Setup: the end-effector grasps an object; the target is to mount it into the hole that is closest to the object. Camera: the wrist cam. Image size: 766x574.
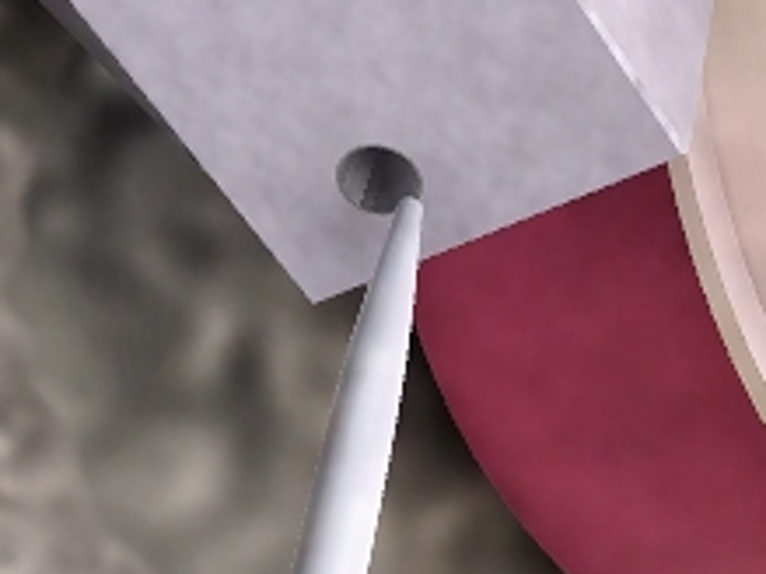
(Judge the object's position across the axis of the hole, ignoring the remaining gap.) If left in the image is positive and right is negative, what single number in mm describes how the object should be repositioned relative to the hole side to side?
+4 mm
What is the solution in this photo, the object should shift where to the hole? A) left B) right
A
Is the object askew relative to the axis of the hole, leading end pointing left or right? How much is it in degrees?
3 degrees left
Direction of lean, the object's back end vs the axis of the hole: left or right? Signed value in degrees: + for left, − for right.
-3
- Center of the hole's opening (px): [378, 180]
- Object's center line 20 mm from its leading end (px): [378, 346]
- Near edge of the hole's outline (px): [388, 149]
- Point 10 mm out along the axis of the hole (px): [358, 245]
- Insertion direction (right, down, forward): [0.20, -0.64, 0.75]
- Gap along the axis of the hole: 3 mm
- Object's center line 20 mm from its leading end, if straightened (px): [368, 344]
